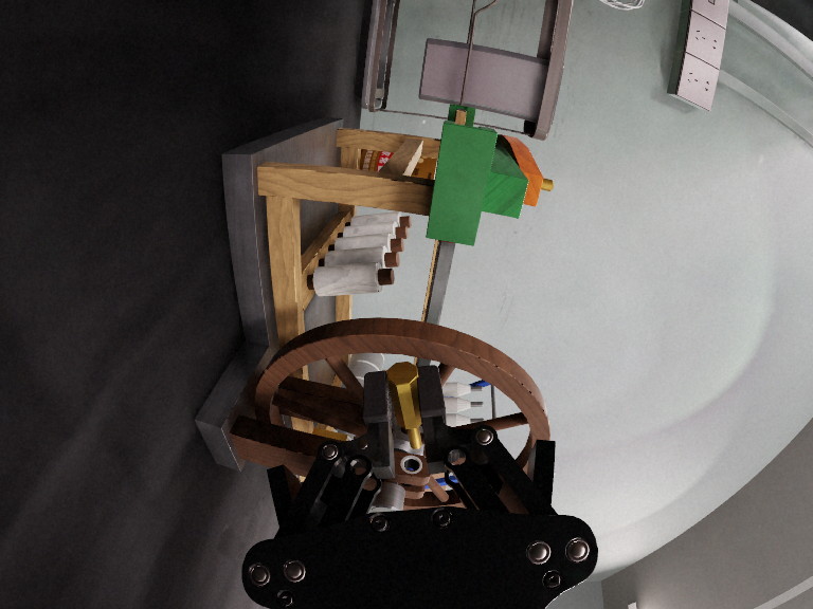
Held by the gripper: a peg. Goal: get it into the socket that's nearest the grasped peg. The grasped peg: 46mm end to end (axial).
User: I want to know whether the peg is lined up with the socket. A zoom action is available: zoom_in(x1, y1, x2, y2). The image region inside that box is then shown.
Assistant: zoom_in(360, 390, 470, 500)
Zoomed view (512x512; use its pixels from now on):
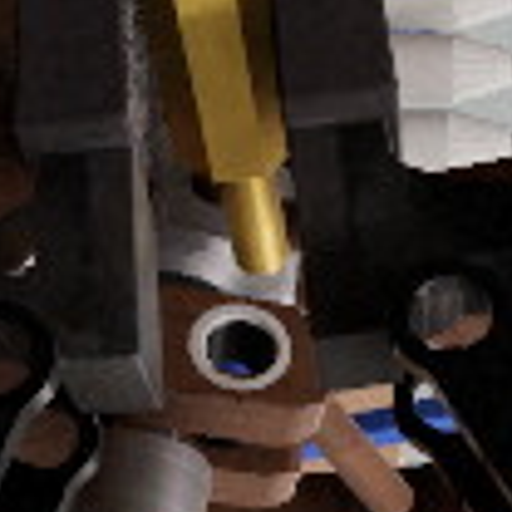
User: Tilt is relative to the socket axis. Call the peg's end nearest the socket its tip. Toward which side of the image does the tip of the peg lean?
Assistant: Right
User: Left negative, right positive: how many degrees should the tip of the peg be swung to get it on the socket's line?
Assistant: -11°
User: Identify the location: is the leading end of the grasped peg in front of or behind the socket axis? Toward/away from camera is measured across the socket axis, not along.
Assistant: Behind
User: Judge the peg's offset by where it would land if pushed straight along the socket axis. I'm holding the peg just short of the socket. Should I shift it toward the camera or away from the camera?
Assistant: I should shift it toward the camera.
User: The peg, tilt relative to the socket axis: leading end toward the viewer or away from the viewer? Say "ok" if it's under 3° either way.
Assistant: Away
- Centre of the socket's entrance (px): (240, 347)
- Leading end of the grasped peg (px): (261, 256)
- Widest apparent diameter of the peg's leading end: 56 px
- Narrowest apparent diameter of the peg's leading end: 47 px
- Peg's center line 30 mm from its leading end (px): (223, 57)
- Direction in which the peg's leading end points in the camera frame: [0.12, 0.79, 0.60]
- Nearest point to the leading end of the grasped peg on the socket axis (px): (244, 325)
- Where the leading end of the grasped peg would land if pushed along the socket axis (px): (256, 278)
